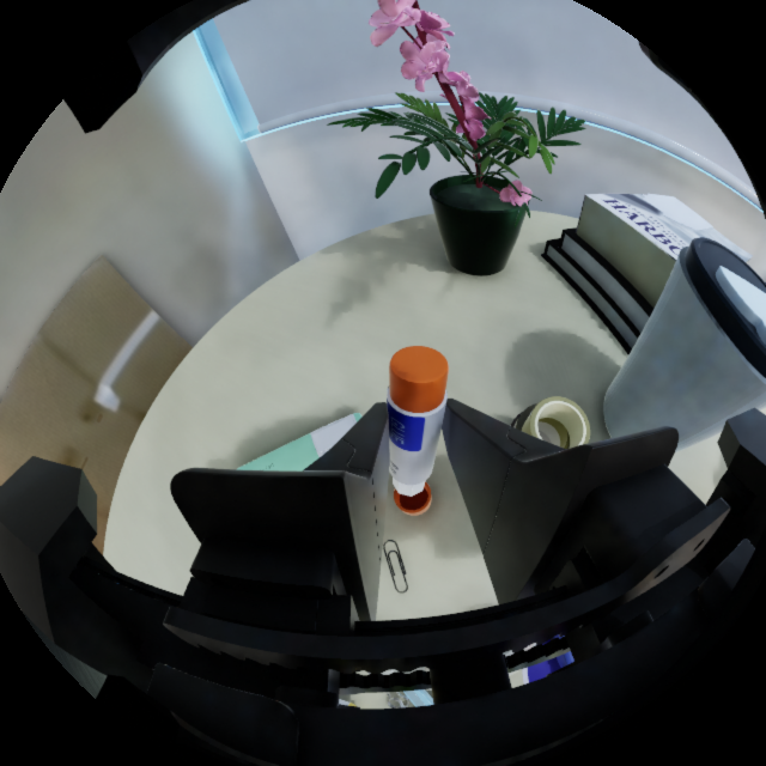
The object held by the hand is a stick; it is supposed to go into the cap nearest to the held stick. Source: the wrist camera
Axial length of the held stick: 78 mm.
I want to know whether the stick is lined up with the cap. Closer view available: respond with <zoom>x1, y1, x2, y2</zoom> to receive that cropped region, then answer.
<zoom>350, 420, 470, 540</zoom>
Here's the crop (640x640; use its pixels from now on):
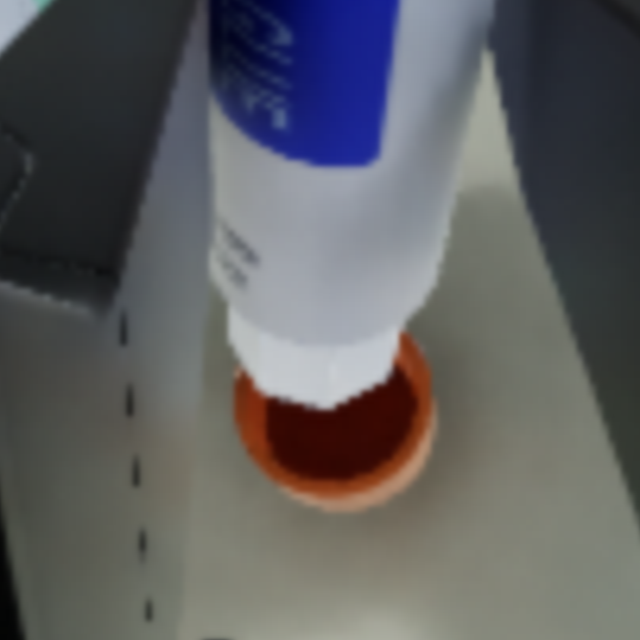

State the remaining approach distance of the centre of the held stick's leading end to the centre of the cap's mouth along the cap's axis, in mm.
Hard to tell when looking along the axis: roughly 5 to 23 mm. A look from the side would help.

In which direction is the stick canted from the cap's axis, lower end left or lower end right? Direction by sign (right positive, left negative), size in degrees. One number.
-8

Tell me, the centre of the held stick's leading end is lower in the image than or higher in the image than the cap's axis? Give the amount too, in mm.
Higher, 3.8 mm

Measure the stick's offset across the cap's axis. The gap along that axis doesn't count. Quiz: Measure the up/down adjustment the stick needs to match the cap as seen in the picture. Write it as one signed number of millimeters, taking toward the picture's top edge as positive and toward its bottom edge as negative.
-3.8 mm

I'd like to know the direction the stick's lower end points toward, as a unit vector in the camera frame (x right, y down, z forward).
[0.03, 0.72, 0.69]

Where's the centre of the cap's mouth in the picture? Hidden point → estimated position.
[332, 398]

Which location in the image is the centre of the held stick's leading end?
[316, 329]

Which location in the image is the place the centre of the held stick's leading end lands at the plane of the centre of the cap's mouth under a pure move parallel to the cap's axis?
[331, 363]

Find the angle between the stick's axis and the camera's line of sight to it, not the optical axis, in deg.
27°

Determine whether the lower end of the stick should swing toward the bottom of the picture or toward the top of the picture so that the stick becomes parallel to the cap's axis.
Up

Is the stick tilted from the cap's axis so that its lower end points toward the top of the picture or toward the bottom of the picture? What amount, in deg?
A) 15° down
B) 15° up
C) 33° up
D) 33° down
A
